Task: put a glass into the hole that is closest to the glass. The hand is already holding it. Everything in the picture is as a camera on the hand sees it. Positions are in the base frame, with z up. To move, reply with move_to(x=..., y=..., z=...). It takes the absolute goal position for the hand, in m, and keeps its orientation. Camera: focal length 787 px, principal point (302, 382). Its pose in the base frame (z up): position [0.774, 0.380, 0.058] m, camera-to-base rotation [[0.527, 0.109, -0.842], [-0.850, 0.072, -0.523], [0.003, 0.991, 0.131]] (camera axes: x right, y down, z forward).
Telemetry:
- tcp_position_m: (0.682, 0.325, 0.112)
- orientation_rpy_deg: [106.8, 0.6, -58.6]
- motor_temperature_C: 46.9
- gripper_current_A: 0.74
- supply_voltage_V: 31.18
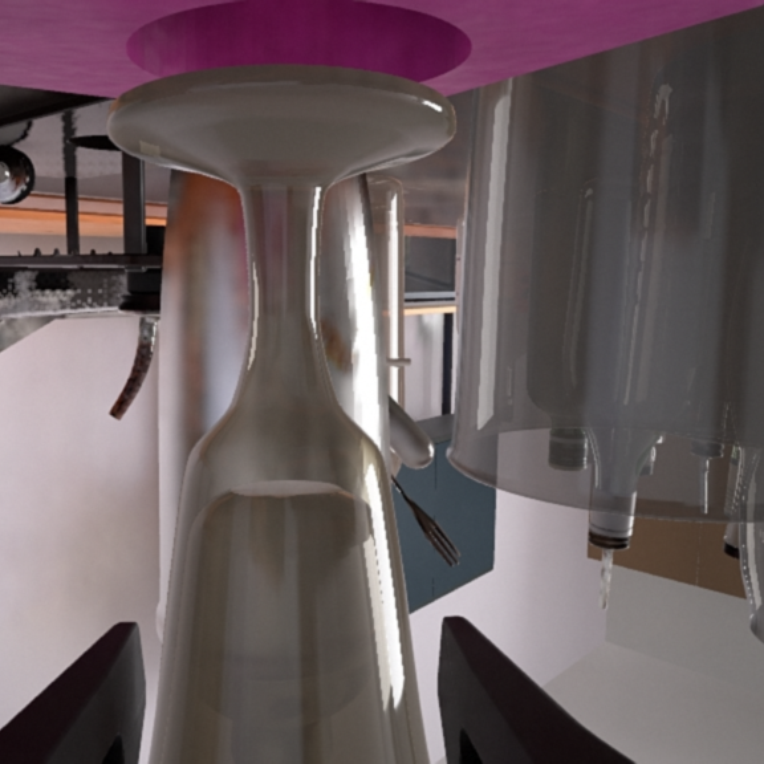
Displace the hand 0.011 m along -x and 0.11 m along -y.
move_to(x=0.671, y=0.215, z=0.112)
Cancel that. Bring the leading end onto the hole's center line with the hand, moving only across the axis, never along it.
move_to(x=0.679, y=0.321, z=0.112)
